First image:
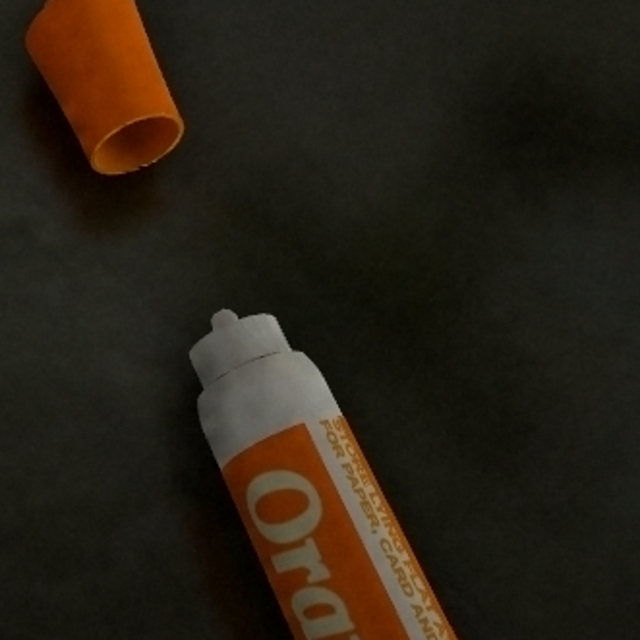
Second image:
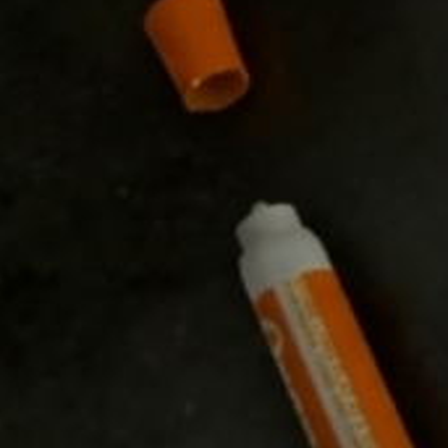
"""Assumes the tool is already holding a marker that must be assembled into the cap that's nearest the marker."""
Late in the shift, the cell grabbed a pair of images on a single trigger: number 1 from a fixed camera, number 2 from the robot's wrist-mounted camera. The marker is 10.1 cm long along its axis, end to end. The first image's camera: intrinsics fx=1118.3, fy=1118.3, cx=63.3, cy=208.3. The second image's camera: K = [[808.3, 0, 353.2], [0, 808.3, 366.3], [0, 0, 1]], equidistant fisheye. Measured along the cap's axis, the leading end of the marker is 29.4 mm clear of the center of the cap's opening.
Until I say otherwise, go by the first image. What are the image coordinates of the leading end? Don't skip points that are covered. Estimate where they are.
(219,311)
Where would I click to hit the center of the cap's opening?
(137,145)
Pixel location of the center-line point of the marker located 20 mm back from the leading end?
(284,448)
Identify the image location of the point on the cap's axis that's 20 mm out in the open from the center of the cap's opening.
(191,259)
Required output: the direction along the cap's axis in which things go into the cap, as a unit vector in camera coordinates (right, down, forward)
[-0.35, -0.82, 0.45]
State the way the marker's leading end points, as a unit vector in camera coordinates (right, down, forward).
[-0.35, -0.82, 0.46]
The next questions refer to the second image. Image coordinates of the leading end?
(257,203)
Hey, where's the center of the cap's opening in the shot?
(216,91)
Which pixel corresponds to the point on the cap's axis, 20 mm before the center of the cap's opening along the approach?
(249,165)
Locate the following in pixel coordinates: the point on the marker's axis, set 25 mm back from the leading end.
(305,314)
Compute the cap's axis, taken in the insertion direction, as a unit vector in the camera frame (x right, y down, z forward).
[-0.40, -0.90, 0.18]
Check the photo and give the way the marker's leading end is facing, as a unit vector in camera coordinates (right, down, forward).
[-0.40, -0.90, 0.19]
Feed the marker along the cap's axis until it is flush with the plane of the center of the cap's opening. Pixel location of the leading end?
(208,89)
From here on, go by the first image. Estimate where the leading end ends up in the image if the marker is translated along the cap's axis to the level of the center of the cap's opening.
(135,136)
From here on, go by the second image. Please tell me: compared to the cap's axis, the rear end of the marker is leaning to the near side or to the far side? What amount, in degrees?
0.3 deg to the near side
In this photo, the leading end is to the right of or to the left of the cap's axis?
left
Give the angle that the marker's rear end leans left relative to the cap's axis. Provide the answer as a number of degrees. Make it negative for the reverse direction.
0.5
